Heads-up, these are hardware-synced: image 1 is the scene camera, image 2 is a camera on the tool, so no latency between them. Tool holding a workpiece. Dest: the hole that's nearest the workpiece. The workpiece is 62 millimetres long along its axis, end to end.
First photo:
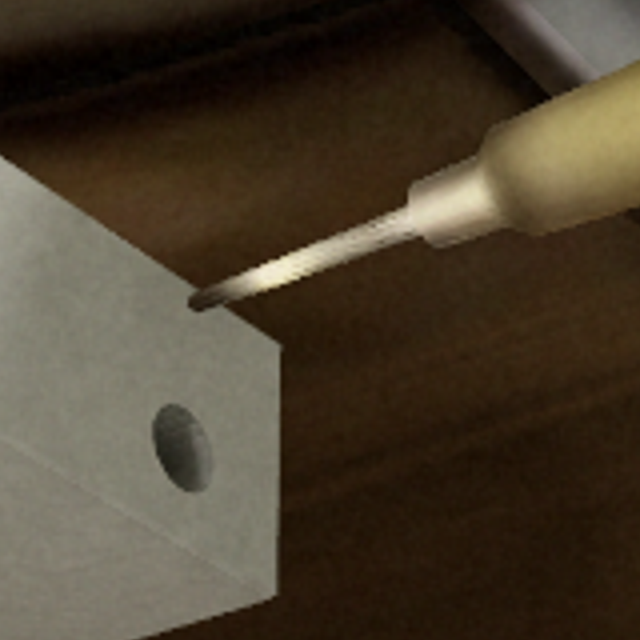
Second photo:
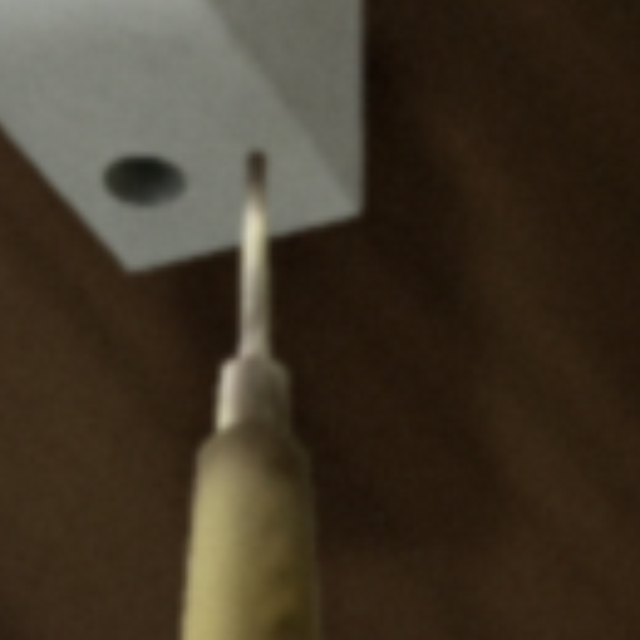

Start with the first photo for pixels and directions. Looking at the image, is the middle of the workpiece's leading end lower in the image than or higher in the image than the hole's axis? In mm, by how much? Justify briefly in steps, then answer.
Leading end at (186, 307), hole at (183, 449)
Gap along the axis ≈ 0.9 mm
Pushed straight in, it lands at (174, 311)
Its miss has a component of 131.4 px up in the image
Scale that way ≈ 16.86 px/mm
Offset = 131.4 / 16.86 = 7.8 mm
Answer: higher, 7.8 mm

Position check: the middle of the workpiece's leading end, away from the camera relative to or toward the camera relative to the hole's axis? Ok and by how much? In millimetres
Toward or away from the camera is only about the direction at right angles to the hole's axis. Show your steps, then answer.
The first photo: leading end at (186, 307), hole at (183, 449)
The second photo: leading end at (256, 149), hole at (144, 181)
Let g be the gap along the axis, d the offset away from the first photo's camera, and s the offset downward in the first photo
s ≈ -7.8 mm
In the first photo it looks 3.1 mm out along the axis: 0.83 g + 0.56 d + 0.02 s = 3.1
In the second photo it looks 7.0 mm across the axis (right is positive): 0.92 d - 0.38 s = 7.0
Solving: g = 1.0 mm, d = 4.4 mm
Answer: away, 4.4 mm

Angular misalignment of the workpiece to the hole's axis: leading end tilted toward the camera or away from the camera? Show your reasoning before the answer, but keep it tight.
Leading end at (186, 307)
20 mm back along its center line: (481, 195)
If it were straight, that would be at (474, 191)
The difference has a component of 5.4 px away from the camera
At about 8.55 px/mm, that's 5.4 / 8.55 = 0.6 mm
Its tail end leans asin(0.6 / 20) = 2° that way, so its leading end points toward the camera
Answer: toward
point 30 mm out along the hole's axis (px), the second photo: (115, 593)
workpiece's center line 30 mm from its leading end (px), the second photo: (254, 579)
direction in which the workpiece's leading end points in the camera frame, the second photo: [0.02, -0.81, 0.59]
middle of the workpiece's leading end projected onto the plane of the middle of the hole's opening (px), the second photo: (257, 137)

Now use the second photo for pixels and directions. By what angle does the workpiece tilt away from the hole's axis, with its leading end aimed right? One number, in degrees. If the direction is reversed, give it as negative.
-1

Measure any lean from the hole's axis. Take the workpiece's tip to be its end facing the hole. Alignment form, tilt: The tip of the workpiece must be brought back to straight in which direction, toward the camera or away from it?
The tip must be brought back 2° away from the camera.

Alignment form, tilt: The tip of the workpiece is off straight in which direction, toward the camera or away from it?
The tip is off straight by 2° toward the camera.
